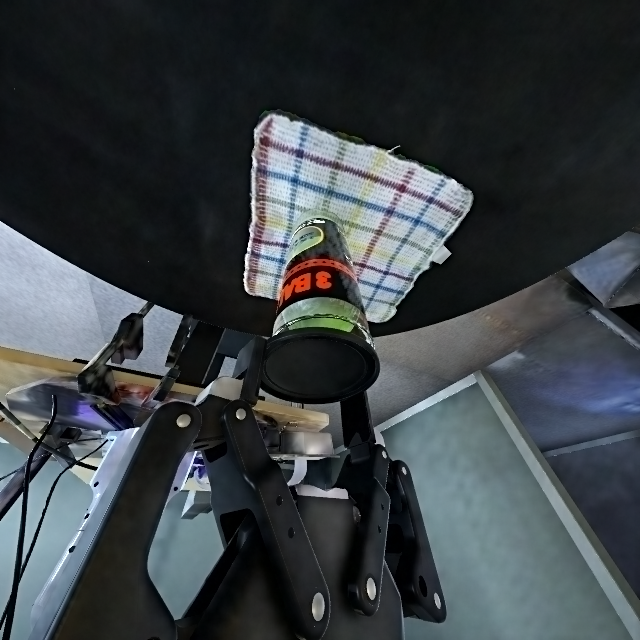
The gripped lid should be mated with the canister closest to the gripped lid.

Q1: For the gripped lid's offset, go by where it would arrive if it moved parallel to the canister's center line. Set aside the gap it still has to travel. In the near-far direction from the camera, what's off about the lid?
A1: It's too near the camera.
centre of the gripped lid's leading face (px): (315, 369)
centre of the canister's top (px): (321, 354)
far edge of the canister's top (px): (321, 382)
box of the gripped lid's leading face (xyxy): [251, 325, 378, 398]
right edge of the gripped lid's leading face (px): (377, 368)
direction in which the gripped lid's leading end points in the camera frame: [-0.02, -0.70, 0.72]
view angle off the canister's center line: 53°
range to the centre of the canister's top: 15.4 cm
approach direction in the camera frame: [-0.02, -0.70, 0.72]
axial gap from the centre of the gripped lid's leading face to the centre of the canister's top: 14.1 mm
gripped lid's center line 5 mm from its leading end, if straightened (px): (315, 375)
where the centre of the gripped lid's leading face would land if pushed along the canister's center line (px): (315, 351)
